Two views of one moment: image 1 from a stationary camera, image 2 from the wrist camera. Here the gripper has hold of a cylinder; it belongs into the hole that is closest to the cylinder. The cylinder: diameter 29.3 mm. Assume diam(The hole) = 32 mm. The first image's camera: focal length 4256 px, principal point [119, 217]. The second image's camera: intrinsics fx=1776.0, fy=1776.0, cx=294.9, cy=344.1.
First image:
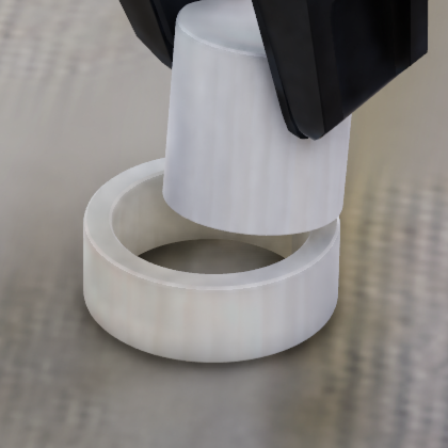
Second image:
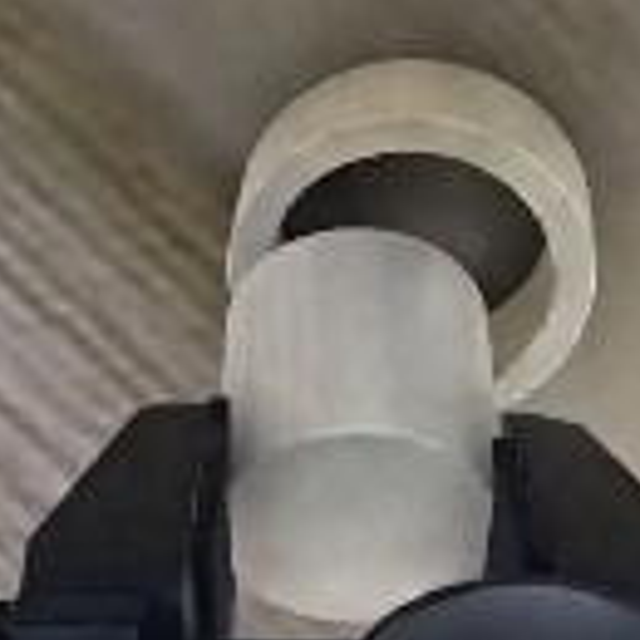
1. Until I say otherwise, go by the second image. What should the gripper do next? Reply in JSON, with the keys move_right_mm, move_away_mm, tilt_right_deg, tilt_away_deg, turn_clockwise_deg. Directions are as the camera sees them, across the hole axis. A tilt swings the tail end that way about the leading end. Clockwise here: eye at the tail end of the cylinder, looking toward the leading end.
{"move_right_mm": 5.5, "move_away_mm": -3.9, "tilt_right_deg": -5, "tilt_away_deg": -9, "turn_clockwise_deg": 0}
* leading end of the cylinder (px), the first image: [252, 199]
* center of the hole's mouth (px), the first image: [211, 217]
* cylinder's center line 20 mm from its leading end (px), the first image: [262, 85]
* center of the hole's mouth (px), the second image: [409, 282]
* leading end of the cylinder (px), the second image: [356, 328]
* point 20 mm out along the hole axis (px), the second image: [402, 382]
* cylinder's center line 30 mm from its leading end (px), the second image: [359, 527]
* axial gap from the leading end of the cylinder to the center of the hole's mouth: 4.5 mm
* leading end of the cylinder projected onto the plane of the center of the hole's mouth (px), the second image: [358, 306]
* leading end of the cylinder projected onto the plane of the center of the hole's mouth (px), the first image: [252, 223]
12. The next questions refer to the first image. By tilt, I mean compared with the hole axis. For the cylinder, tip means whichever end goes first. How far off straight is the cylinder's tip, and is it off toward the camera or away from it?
9°, toward the camera
